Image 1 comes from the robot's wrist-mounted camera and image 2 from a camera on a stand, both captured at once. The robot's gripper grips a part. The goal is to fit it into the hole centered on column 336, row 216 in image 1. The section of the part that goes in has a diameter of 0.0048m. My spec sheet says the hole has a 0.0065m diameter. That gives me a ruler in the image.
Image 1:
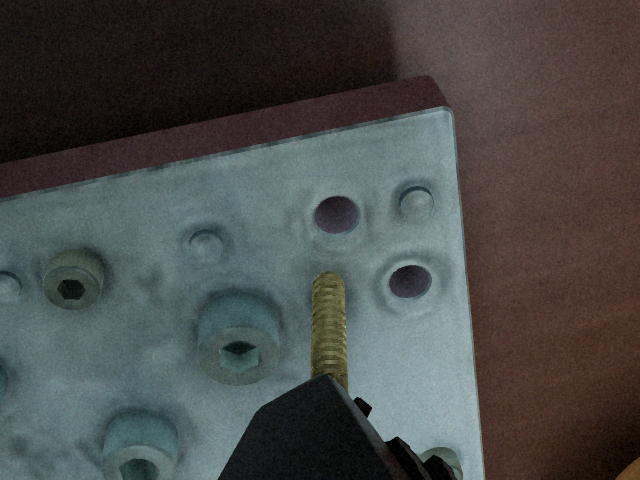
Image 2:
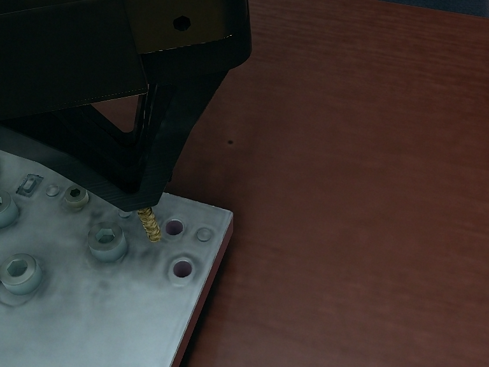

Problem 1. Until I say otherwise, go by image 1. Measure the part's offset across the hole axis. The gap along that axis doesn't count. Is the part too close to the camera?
No.
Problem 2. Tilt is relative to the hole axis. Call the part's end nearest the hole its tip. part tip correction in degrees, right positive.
-6
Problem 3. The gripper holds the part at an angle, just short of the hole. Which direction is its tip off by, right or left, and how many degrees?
Right, 6 degrees
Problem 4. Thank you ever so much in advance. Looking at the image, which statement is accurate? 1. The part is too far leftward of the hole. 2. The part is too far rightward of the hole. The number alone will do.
1
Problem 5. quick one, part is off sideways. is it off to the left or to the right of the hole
to the left
